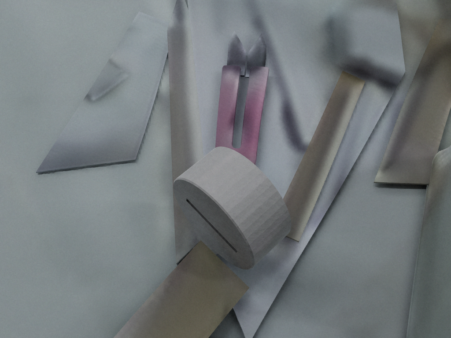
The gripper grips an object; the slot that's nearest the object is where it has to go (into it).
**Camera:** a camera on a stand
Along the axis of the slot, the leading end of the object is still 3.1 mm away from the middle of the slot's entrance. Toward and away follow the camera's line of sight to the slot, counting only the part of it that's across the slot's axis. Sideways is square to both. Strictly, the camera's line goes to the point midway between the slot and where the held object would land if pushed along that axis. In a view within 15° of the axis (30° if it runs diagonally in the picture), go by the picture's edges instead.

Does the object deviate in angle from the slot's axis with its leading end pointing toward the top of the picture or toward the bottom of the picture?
Up

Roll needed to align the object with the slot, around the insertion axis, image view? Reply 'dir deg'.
ccw 9

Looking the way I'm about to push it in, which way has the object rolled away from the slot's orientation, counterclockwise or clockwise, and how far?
Clockwise, 9°.

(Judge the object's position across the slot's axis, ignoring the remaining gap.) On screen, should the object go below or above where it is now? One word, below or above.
above

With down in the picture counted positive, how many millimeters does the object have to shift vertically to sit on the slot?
-15 mm

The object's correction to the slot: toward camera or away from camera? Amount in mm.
Toward camera, 10 mm.

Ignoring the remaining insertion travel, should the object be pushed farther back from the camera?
No.

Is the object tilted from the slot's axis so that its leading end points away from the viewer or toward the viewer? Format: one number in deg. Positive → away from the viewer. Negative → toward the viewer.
6

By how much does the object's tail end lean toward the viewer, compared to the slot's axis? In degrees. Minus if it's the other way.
6
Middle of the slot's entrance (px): (211, 225)
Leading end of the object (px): (225, 263)
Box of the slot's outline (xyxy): [186, 198, 237, 253]
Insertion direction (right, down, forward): [0.71, -0.59, 0.38]
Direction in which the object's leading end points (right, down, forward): [0.60, -0.64, 0.48]
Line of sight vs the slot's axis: 73°
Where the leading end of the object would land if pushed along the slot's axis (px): (230, 258)
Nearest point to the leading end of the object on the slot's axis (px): (205, 230)
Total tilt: 9°
